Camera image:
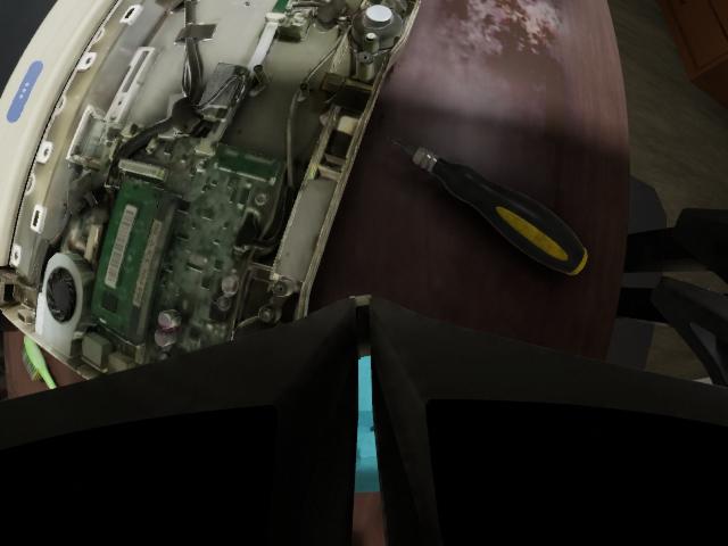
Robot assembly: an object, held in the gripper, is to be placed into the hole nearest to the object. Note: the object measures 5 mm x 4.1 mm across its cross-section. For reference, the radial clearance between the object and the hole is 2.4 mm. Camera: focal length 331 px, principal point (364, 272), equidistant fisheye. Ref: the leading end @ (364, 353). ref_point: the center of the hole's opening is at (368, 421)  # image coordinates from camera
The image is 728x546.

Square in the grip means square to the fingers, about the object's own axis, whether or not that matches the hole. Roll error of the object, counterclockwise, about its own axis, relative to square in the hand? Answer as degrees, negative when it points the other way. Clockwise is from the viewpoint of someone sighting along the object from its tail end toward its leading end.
12

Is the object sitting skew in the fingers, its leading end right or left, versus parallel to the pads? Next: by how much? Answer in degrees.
0°

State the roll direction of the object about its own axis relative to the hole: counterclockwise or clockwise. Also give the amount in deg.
Counterclockwise, 11°

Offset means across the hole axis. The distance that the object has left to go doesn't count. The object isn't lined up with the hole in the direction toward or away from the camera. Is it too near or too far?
Too far

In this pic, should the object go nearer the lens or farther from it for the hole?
Nearer

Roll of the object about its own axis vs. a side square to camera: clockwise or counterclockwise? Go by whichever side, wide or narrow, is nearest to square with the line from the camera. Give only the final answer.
Counterclockwise

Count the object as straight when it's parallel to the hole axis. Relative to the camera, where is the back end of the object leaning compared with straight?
Toward the camera

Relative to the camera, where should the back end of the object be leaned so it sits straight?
Away from the camera
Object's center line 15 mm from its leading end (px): (362, 309)
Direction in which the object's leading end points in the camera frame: [0.02, 0.83, 0.56]
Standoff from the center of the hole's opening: 31 mm
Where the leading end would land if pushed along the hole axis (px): (368, 417)
